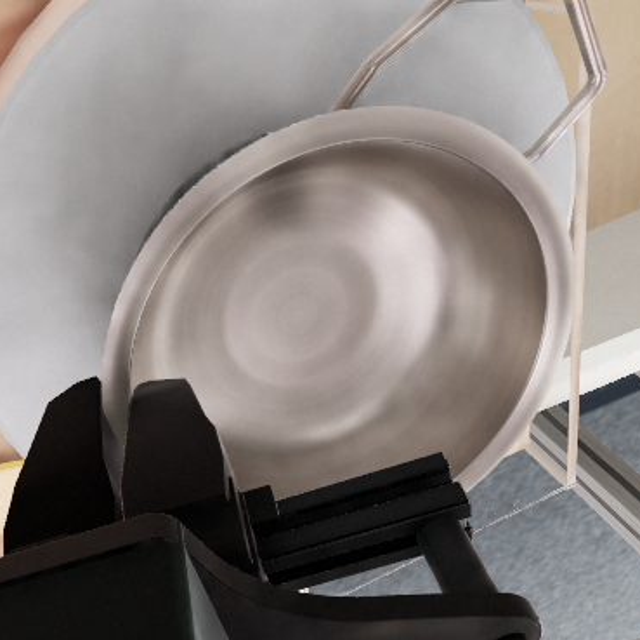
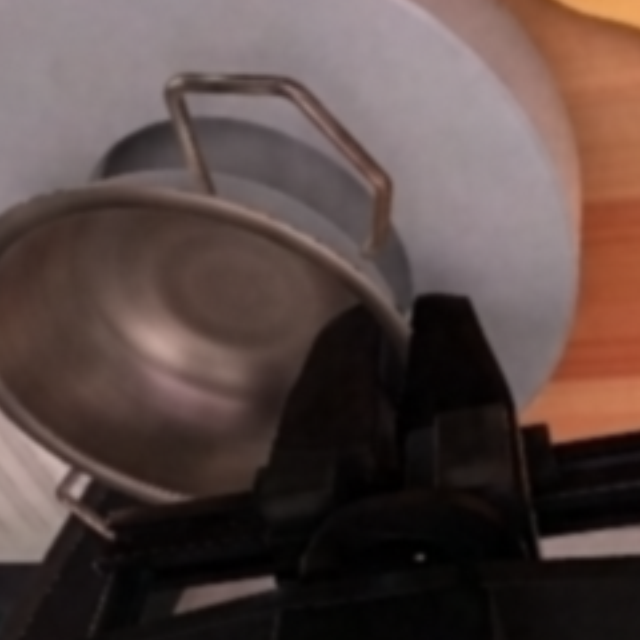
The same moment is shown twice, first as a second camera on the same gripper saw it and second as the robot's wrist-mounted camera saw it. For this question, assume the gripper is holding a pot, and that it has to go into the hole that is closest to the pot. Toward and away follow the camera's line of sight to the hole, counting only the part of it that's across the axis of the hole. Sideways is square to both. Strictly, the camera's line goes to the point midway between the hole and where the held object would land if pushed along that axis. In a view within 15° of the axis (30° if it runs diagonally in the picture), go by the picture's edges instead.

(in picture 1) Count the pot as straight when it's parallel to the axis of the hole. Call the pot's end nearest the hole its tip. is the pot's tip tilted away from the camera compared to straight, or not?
yes
